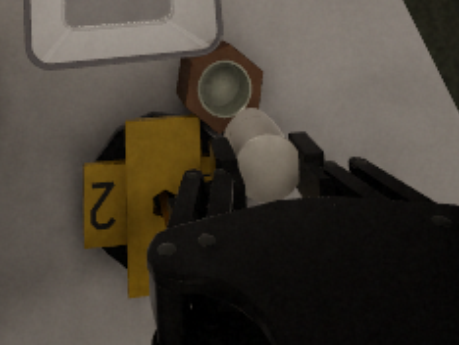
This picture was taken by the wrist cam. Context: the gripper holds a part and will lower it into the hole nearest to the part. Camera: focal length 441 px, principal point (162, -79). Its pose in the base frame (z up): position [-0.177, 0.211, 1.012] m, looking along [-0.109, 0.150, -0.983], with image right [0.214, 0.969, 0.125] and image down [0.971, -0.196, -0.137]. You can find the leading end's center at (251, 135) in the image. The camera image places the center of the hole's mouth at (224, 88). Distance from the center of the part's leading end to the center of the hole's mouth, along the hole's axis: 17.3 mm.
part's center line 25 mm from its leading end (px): (267, 167)
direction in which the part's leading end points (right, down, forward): [-0.05, 0.00, 1.00]
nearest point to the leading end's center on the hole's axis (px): (235, 98)
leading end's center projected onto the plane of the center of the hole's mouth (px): (239, 122)
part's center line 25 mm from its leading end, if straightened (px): (272, 157)
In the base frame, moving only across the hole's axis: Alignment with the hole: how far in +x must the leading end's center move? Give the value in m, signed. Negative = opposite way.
-0.0166
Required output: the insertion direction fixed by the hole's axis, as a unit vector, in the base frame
[0.00, 0.00, -1.00]
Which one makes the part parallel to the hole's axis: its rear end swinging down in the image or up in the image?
up
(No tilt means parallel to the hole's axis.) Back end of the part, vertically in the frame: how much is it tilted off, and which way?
8°, down
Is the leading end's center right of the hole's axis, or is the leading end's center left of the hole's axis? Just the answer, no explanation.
right
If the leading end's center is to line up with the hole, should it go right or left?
left
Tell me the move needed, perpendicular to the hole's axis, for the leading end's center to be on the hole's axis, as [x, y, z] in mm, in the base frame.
[-16.6, -3.2, 0.0]
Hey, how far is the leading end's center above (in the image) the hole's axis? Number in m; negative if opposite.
-0.0155
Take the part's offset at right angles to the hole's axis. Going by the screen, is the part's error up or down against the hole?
The error is down on the screen.
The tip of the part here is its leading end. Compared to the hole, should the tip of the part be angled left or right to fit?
Left.
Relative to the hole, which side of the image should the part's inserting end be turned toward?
Left
